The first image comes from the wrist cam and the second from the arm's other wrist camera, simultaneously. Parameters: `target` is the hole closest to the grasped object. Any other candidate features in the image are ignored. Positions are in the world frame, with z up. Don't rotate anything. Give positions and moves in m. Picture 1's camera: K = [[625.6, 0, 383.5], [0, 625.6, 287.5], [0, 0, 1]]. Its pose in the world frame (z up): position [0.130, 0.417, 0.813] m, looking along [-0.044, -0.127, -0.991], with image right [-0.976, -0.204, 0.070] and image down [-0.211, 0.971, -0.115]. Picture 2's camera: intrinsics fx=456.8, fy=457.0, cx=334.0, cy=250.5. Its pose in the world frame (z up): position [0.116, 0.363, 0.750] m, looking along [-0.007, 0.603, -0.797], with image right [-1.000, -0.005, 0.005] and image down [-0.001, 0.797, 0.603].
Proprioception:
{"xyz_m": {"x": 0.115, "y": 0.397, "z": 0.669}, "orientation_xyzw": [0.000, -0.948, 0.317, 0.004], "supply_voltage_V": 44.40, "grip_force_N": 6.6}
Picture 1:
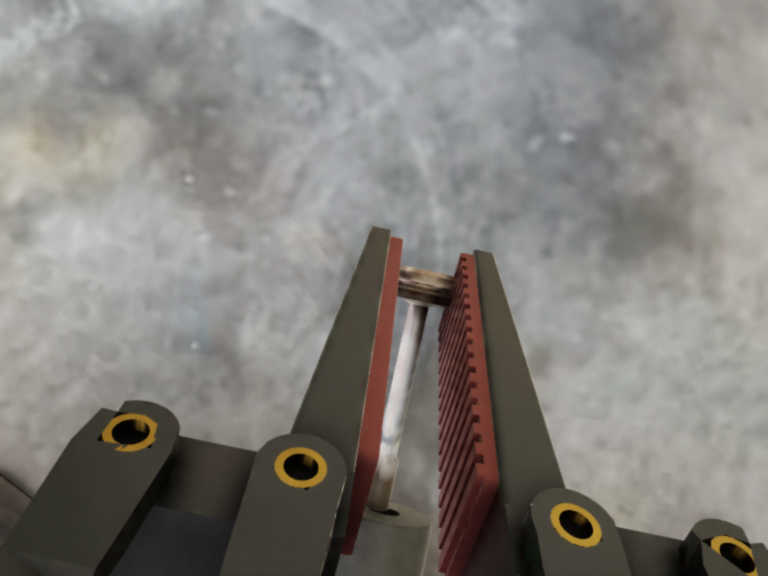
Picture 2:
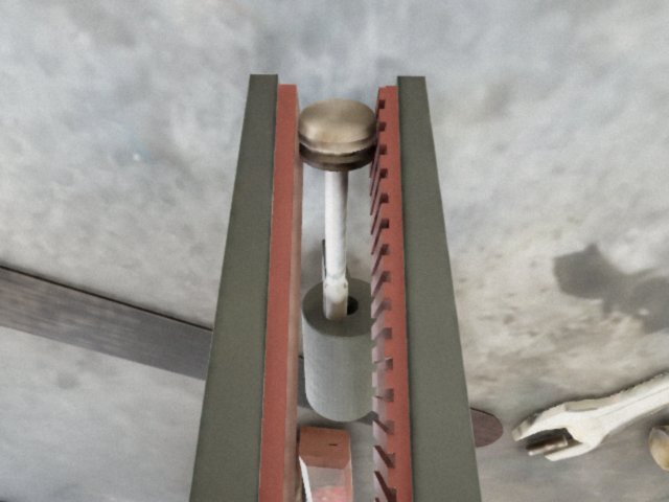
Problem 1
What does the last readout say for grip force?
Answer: 6.6 N

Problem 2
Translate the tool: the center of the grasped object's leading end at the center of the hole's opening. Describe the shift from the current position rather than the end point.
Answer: {"x": -0.003, "y": 0.002, "z": -0.004}
